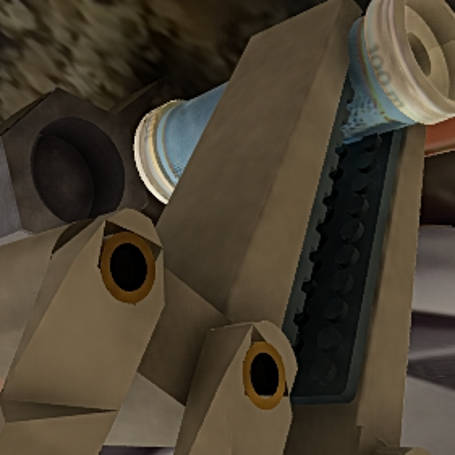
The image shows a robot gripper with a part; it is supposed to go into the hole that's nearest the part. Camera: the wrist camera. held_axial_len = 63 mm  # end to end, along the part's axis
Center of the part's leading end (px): (172, 157)
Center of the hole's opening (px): (79, 170)
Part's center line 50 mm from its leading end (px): (379, 71)
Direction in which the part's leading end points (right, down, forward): [-0.64, 0.34, 0.68]
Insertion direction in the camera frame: [-0.64, 0.35, 0.69]
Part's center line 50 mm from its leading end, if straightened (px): (377, 70)
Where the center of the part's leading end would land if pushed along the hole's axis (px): (137, 172)
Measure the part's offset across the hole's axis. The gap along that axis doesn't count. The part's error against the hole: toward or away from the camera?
Away
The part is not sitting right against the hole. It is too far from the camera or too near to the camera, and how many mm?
Too far from the camera, by 13.4 mm.
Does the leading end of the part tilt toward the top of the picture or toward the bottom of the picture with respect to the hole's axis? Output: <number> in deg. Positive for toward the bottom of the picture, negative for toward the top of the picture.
0
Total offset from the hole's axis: 0.0144 m
